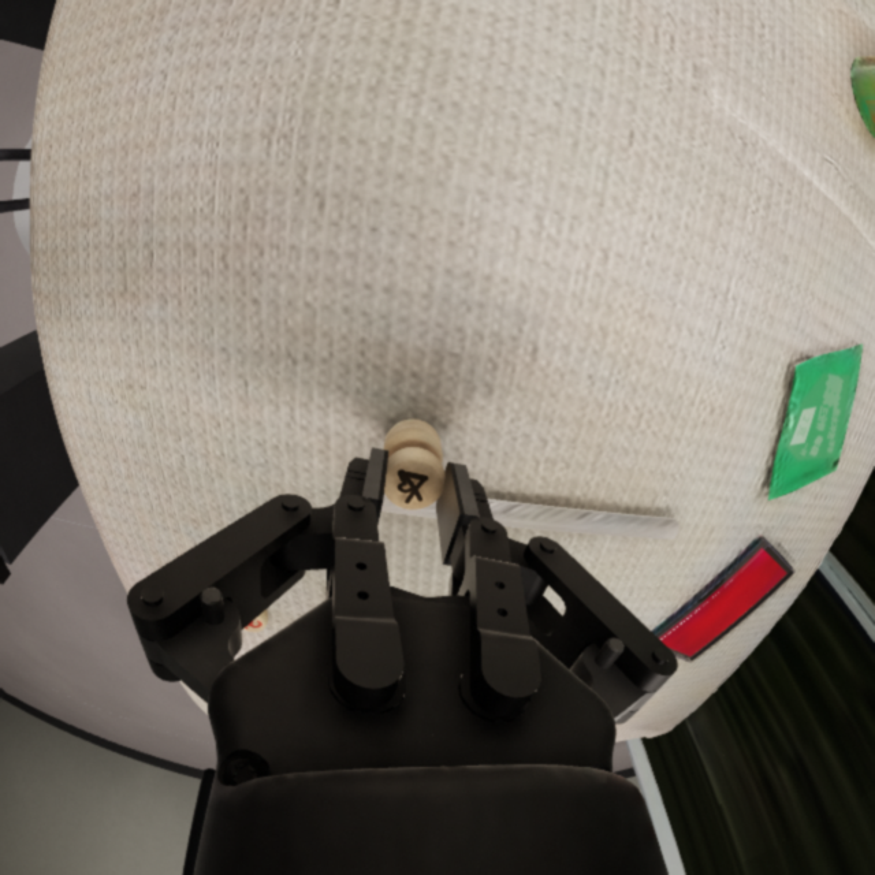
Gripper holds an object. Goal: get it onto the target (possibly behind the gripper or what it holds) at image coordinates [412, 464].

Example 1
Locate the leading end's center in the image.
(412, 471)
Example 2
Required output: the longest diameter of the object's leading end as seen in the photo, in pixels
59 px
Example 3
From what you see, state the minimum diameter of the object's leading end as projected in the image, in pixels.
50 px
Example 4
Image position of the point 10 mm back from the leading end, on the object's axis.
(413, 484)
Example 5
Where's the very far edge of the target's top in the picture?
(412, 488)
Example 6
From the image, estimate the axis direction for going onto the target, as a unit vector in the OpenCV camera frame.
[-0.05, -0.47, 0.88]
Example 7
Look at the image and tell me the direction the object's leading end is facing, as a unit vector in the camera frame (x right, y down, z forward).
[-0.06, -0.45, 0.89]
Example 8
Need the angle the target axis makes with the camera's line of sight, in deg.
31.9 degrees
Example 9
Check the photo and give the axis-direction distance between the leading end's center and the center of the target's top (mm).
2 mm
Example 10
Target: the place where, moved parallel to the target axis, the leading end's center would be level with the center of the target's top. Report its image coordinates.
(412, 468)
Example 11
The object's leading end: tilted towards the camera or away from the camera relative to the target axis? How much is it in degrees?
away, 1.7 degrees
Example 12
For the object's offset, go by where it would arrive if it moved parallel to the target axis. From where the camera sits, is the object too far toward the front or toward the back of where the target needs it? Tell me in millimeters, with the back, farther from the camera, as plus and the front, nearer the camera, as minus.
+2 mm
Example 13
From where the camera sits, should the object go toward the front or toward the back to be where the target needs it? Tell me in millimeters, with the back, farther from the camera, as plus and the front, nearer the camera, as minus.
-2 mm
